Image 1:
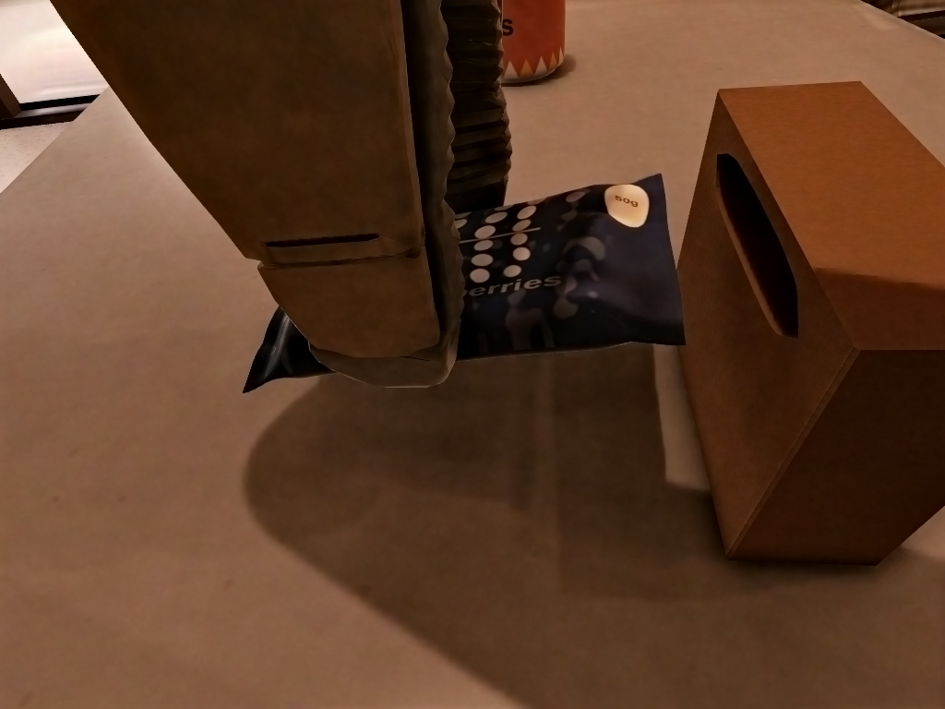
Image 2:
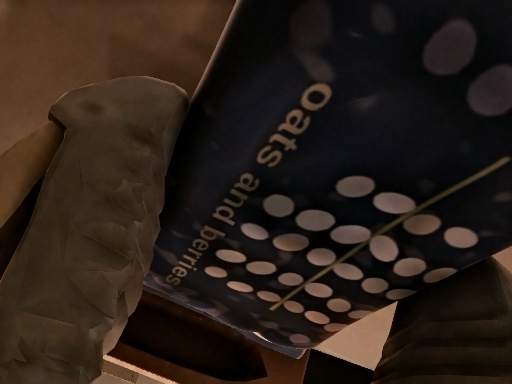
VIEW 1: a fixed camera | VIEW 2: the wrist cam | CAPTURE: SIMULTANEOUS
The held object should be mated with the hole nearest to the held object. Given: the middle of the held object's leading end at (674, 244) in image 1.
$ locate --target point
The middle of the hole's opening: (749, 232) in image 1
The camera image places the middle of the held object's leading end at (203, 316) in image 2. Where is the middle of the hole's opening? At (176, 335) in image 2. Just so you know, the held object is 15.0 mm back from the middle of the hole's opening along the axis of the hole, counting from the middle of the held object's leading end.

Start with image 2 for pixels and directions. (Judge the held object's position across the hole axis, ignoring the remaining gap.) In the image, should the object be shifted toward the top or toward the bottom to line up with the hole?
Toward the bottom
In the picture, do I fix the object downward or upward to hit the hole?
Fix it downward in the picture.
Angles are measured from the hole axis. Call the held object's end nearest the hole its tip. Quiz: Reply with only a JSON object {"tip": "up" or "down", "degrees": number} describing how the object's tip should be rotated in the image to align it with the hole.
{"tip": "up", "degrees": 10}
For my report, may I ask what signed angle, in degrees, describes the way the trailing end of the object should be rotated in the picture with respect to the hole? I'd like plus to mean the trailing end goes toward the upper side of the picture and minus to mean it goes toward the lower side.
-10°
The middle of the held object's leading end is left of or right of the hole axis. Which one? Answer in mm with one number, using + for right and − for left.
5.8
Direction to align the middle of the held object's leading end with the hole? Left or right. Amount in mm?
Left, 5.8 mm
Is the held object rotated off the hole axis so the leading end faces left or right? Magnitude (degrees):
Left, 9°
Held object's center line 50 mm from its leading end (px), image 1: (480, 273)
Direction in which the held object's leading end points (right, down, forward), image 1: [0.94, -0.09, -0.33]
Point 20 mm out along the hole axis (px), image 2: (186, 328)
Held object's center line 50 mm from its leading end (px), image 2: (285, 243)
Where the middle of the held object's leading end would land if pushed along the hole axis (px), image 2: (194, 322)
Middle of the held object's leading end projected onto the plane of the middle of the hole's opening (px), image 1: (738, 243)
